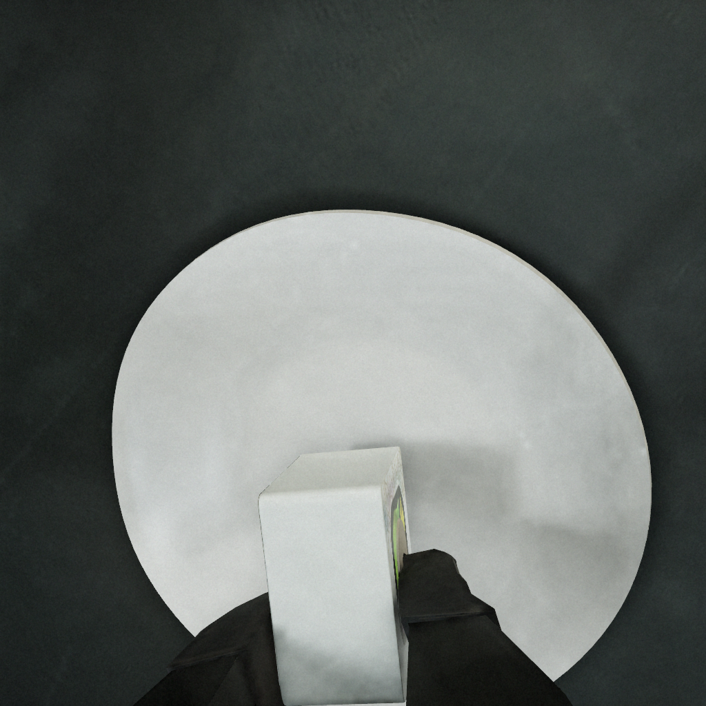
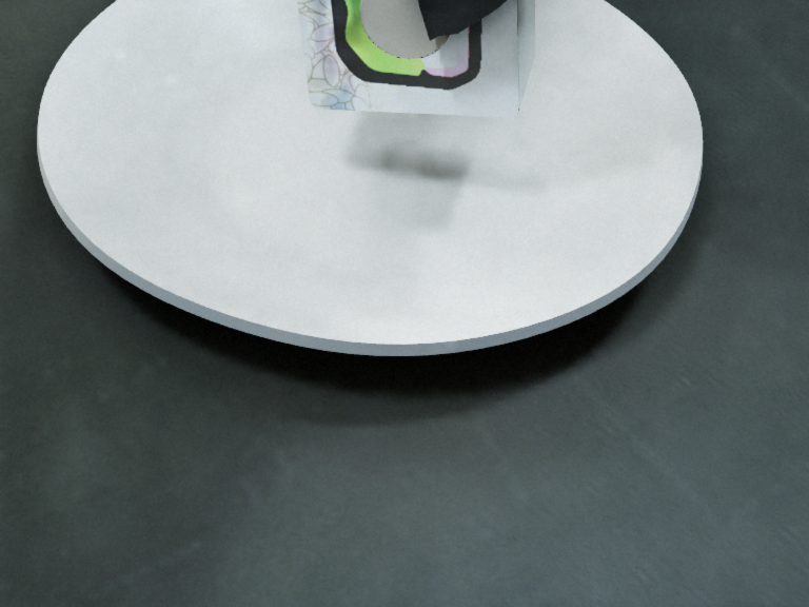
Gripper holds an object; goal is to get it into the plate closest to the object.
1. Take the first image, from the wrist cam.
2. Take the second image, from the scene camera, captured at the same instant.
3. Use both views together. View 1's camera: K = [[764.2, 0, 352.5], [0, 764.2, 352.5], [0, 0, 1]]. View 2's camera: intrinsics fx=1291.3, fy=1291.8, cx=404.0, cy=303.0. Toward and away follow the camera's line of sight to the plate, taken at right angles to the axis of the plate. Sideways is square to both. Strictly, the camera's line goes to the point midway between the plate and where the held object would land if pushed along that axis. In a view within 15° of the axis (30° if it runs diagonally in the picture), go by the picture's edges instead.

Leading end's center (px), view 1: (360, 534)
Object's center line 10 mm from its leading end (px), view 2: (421, 34)
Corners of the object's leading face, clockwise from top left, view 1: (302, 452), (399, 444), (418, 616), (322, 620)
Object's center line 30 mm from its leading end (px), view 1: (337, 586)

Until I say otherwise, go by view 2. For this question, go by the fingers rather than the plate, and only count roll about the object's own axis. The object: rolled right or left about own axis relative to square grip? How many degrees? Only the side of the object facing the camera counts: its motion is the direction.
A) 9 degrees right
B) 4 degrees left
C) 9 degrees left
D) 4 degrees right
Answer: C
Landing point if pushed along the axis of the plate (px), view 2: (422, 108)
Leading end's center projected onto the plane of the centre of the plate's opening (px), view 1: (365, 523)
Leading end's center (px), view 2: (425, 85)

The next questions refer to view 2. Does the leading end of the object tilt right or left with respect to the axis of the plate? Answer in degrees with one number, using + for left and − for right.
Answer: -8
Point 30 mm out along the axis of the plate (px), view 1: (316, 553)

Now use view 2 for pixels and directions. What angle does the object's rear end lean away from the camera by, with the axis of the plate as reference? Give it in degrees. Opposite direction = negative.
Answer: 8

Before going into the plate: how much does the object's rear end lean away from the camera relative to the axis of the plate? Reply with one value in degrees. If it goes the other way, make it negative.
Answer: 8
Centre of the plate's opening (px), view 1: (355, 487)
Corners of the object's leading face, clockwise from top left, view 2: (340, 55), (535, 62), (519, 118), (310, 109)
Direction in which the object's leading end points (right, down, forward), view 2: [0.07, 0.80, 0.60]
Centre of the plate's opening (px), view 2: (376, 103)
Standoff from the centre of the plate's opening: 5 mm
